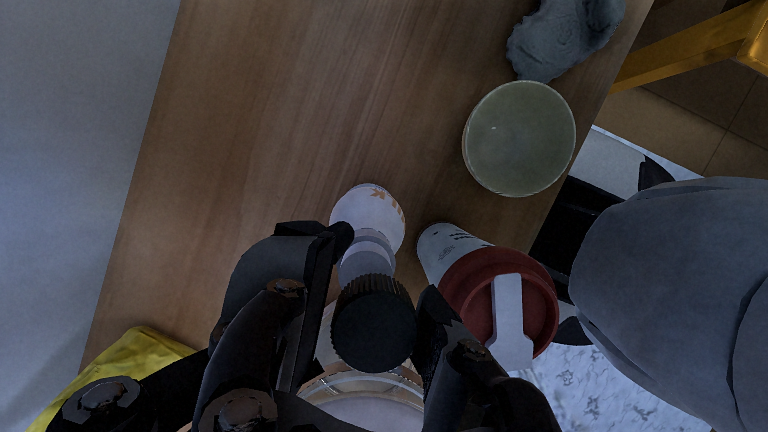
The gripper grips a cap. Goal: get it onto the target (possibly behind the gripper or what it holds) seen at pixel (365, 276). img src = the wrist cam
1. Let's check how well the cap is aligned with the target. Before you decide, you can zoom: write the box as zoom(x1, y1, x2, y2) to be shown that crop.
zoom(270, 220, 420, 370)
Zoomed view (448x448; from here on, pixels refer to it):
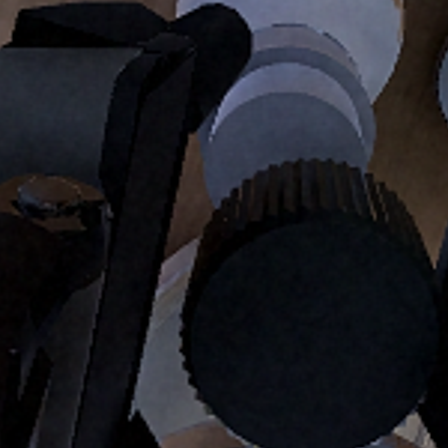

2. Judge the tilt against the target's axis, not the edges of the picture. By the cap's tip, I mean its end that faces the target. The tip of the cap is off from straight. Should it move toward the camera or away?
toward

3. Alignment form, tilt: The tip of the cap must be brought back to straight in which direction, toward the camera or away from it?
The tip must be brought back 4° toward the camera.

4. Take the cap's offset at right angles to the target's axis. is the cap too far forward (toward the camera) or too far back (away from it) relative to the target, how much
too far back, 5.9 mm

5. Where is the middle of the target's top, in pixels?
(285, 169)

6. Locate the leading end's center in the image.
(310, 268)

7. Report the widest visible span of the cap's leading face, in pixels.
230

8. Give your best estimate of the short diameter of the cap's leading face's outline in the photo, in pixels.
217

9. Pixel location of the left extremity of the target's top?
(203, 170)

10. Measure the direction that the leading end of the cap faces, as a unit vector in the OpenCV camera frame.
[-0.06, -0.11, 0.99]

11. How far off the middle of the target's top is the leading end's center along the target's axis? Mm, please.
20.9 mm

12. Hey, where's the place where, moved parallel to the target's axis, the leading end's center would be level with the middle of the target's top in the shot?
(308, 204)

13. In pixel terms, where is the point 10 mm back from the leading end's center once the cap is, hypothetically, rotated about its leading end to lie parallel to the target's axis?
(312, 307)
